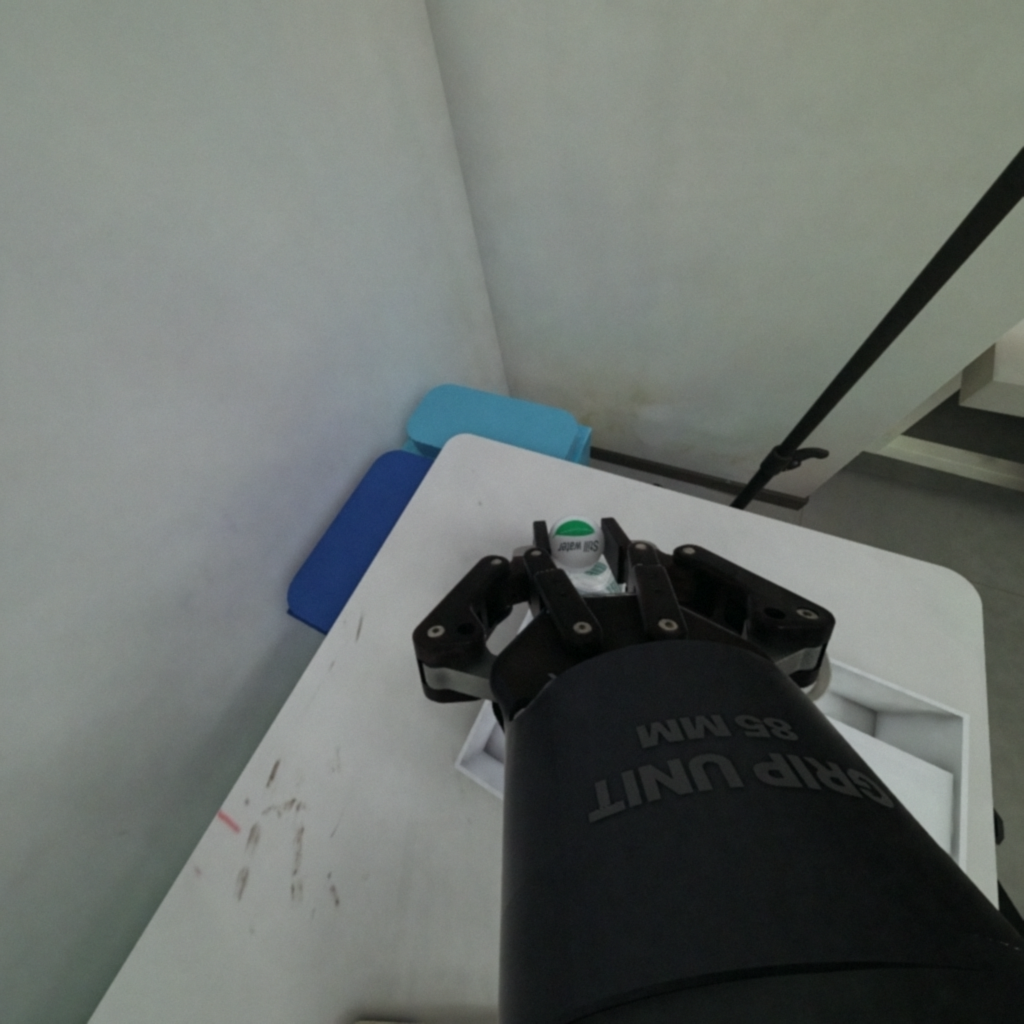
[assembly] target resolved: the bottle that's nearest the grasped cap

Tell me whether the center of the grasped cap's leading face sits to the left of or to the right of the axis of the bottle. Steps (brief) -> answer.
Bottom at (573, 546), bottle at (591, 557)
Gap along the axis ≈ 4.9 mm
Pushed straight on, it lands at (573, 549)
Its miss has a component of 18.6 px left
Scale that way ≈ 1.69 px/mm
Offset = 18.6 / 1.69 = 11.0 mm
Answer: left
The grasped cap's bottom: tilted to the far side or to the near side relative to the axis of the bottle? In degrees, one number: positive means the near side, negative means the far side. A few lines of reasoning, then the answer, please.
If it were straight, the grasped cap would be seen about 21° from end-on
It's seen about 15° from end-on
Its upper end leans 21 - 15 = 6° to the near side, so its bottom points to the far side
Answer: -6
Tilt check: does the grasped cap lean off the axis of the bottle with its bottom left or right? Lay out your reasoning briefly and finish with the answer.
Bottom at (573, 546)
10 mm back along its center line: (575, 542)
If it were straight, that would be at (573, 540)
The difference has a component of 2.1 px right
At about 1.78 px/mm, that's 2.1 / 1.78 = 1.2 mm
Its upper end leans asin(1.2 / 10) = 7° that way, so its bottom points left
Answer: left
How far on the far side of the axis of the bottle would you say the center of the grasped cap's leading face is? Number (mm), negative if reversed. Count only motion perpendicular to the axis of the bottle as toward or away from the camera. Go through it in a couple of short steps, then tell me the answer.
Bottom at (573, 546), bottle at (591, 557)
Gap along the axis ≈ 4.9 mm
Pushed straight on, it lands at (573, 549)
Its miss has a component of 6.7 px to the far side
Scale that way ≈ 1.57 px/mm
Offset = 6.7 / 1.57 = 4.3 mm
Answer: 4.3
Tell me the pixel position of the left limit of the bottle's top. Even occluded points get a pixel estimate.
(569, 555)
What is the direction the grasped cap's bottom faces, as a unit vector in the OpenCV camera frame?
[0.05, 0.33, 0.94]
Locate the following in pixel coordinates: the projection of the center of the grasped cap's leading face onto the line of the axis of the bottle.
(591, 555)
